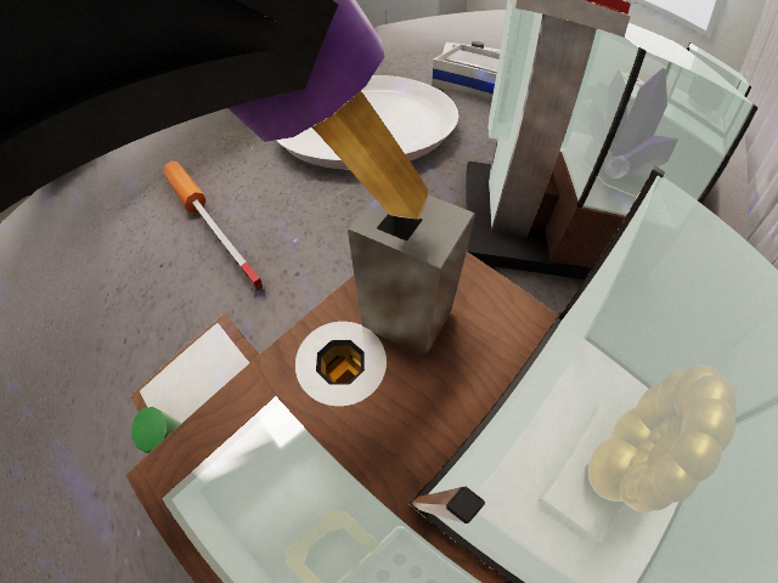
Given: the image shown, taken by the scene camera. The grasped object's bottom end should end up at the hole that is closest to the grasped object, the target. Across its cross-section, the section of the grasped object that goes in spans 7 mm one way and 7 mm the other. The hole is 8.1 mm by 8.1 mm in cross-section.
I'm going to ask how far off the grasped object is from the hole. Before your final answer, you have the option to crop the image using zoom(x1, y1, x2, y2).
zoom(300, 70, 530, 300)
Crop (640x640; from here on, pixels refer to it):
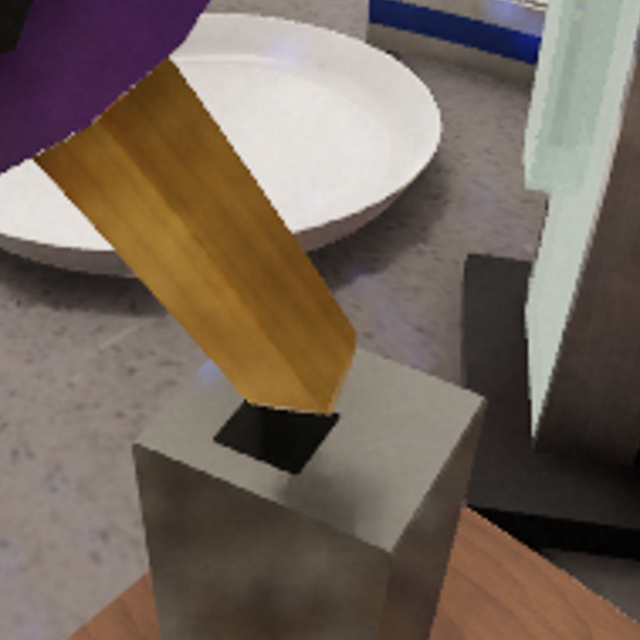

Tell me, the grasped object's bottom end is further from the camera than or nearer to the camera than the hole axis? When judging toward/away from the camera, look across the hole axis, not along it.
Nearer

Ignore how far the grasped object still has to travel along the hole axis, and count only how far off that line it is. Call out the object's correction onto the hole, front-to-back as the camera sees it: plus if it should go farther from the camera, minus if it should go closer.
+3.5 mm

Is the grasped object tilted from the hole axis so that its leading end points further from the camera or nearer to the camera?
Further

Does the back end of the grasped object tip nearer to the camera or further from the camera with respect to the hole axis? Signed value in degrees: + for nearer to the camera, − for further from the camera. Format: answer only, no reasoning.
11.6

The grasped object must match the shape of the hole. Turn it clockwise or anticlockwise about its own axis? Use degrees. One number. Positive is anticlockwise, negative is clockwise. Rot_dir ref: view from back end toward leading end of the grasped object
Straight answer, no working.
-3.6

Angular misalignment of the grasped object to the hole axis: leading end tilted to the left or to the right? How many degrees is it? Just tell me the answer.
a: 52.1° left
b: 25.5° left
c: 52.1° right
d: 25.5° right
d

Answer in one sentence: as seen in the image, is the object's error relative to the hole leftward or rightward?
Its error is rightward.
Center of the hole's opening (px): (277, 427)
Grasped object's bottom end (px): (317, 388)
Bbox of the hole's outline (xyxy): [210, 382, 342, 476]
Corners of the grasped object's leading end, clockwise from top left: (298, 354), (363, 360), (337, 424), (272, 416)
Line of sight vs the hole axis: 44.7°
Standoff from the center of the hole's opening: 8.0 mm
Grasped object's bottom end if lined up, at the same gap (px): (278, 356)
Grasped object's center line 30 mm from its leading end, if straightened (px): (335, 10)
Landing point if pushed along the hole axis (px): (313, 459)
